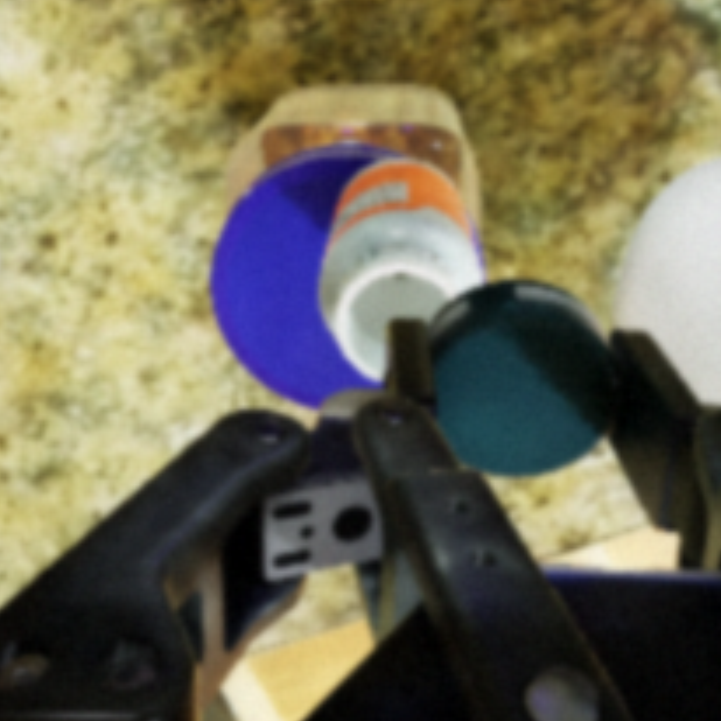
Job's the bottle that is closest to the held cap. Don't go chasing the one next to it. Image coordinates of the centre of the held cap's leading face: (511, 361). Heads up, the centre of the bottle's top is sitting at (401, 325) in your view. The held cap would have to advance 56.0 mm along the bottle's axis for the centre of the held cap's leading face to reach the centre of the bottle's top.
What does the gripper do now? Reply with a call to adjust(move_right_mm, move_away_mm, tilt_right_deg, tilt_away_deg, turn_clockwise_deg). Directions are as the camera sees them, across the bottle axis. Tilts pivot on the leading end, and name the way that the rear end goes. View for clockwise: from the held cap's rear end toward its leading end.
adjust(-24.5, 14.2, 0, -8, 0)

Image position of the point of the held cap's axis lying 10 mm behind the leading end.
(518, 390)

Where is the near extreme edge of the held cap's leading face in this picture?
(503, 278)

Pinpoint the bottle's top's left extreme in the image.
(335, 333)

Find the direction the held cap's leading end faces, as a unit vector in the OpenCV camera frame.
[0.04, -0.42, 0.91]

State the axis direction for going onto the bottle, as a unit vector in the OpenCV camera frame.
[0.06, -0.29, 0.95]

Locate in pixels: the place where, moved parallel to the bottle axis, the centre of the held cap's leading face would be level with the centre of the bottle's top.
(485, 267)

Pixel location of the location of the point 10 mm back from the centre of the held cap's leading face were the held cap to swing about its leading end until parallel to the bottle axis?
(517, 384)
